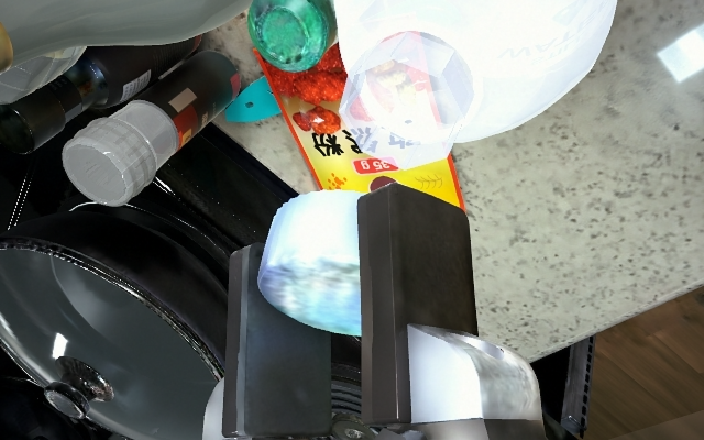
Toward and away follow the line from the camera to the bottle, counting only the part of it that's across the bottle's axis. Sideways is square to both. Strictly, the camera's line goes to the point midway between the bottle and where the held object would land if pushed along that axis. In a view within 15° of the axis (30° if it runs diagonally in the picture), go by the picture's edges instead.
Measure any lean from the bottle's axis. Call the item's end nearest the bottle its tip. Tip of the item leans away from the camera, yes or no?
No
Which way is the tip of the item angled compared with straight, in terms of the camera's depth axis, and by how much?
Toward the camera, 12°
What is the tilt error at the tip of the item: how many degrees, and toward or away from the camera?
12° toward the camera
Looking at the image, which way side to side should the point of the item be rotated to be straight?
Right
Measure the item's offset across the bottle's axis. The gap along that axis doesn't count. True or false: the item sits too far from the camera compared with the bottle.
True
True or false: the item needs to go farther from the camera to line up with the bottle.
False
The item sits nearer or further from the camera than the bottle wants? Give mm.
Further, 13.5 mm.
